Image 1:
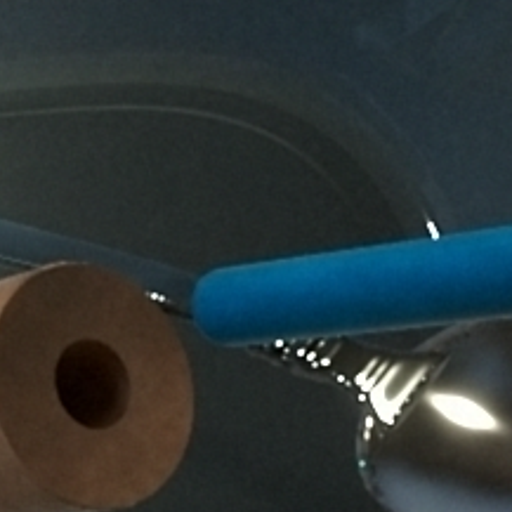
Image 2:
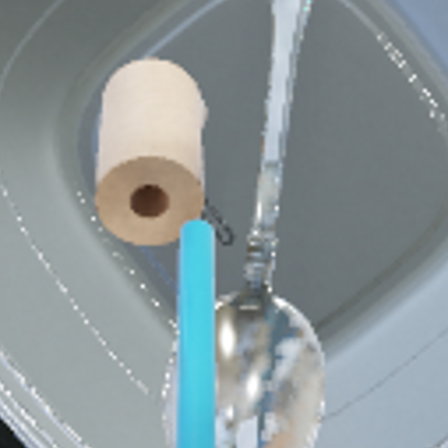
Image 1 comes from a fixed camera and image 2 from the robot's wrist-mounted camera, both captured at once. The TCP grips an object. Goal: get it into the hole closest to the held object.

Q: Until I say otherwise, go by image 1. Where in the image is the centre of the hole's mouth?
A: (92, 383)
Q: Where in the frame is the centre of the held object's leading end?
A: (216, 309)
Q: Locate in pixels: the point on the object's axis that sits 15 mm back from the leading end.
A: (343, 293)
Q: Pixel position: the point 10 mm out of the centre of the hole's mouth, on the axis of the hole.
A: (163, 367)
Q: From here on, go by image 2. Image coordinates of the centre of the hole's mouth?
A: (149, 201)
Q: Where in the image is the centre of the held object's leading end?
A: (197, 230)
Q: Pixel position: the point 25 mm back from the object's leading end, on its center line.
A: (196, 313)
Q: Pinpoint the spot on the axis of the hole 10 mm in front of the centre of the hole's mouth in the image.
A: (149, 228)
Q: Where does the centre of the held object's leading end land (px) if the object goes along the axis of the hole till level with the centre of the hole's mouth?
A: (196, 209)
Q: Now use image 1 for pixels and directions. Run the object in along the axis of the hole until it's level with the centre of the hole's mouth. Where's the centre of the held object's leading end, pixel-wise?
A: (158, 324)
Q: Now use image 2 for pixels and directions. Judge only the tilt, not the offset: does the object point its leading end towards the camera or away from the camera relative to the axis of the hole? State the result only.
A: Towards
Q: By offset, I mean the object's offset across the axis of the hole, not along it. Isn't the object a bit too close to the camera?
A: No
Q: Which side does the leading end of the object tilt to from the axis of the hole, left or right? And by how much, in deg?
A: 2° right
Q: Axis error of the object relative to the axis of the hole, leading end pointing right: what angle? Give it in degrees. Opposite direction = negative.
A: 2
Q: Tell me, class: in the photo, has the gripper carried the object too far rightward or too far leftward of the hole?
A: It has carried it too far rightward.
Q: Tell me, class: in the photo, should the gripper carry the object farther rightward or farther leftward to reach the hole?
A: It should carry it farther leftward.
